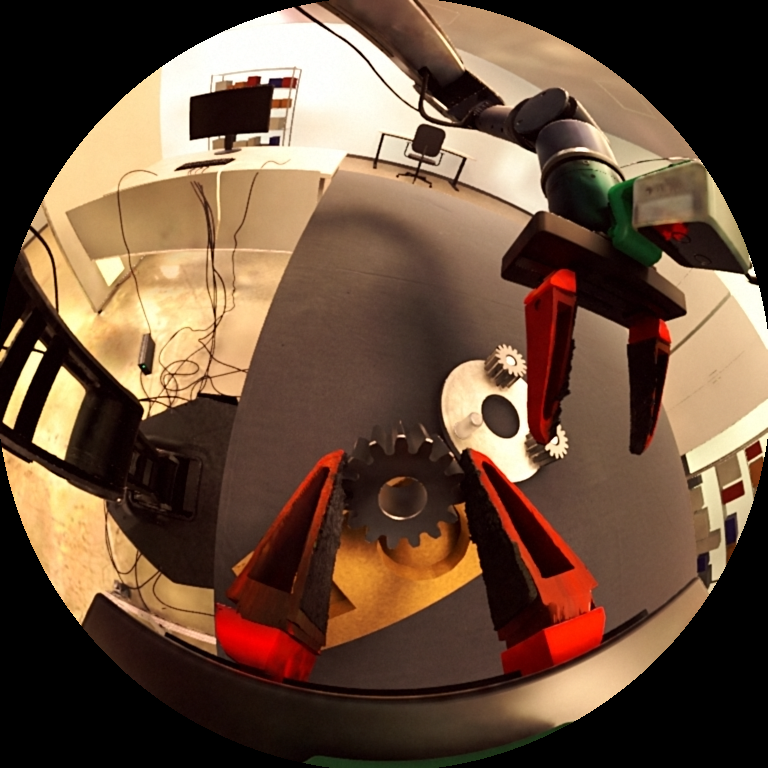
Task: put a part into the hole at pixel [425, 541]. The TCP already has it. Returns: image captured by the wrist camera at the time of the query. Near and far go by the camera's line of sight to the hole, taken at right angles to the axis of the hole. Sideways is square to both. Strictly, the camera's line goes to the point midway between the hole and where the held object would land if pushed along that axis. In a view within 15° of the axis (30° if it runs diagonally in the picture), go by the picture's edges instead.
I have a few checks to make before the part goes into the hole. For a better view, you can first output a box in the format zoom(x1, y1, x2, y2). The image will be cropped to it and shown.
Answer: zoom(120, 290, 490, 660)
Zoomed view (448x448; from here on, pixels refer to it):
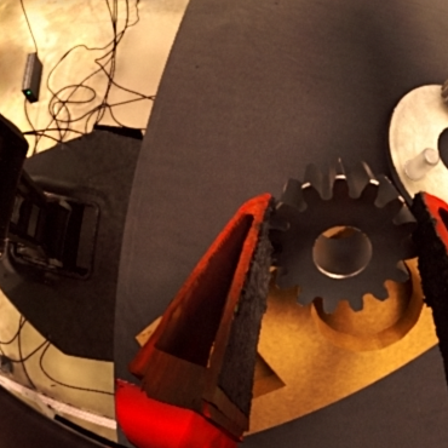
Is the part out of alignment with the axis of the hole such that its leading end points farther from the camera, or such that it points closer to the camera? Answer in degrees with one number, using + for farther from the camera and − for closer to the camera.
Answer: -12.8
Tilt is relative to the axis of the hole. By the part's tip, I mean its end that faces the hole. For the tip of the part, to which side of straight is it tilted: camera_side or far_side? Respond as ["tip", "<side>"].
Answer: ["tip", "camera_side"]
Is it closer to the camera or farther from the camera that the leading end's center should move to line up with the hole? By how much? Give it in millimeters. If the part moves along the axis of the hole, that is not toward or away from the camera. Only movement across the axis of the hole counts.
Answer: farther, 37 mm
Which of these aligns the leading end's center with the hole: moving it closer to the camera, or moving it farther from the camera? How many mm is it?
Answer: farther, 37 mm
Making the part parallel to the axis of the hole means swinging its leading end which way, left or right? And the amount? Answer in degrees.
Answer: left, 8.2°
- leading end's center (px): (337, 218)
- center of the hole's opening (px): (369, 304)
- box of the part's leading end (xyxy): [275, 158, 399, 272]
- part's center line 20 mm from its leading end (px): (341, 244)
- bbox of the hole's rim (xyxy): [311, 251, 424, 352]
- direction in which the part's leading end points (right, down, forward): [0.01, -0.06, 1.00]
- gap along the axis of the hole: 9 mm
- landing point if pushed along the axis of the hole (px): (336, 216)
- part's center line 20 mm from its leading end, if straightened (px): (343, 227)
